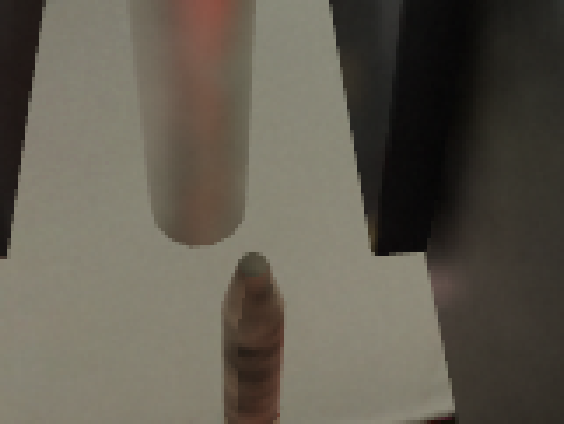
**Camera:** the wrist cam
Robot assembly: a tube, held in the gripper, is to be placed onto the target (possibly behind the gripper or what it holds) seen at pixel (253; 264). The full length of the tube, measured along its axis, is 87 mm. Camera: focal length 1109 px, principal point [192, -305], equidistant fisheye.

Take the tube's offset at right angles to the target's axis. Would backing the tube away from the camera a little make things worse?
Yes
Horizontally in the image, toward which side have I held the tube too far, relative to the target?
The left.
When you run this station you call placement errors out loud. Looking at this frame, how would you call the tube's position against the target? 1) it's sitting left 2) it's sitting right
1
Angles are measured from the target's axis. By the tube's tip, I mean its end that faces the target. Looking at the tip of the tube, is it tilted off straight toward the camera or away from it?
Away
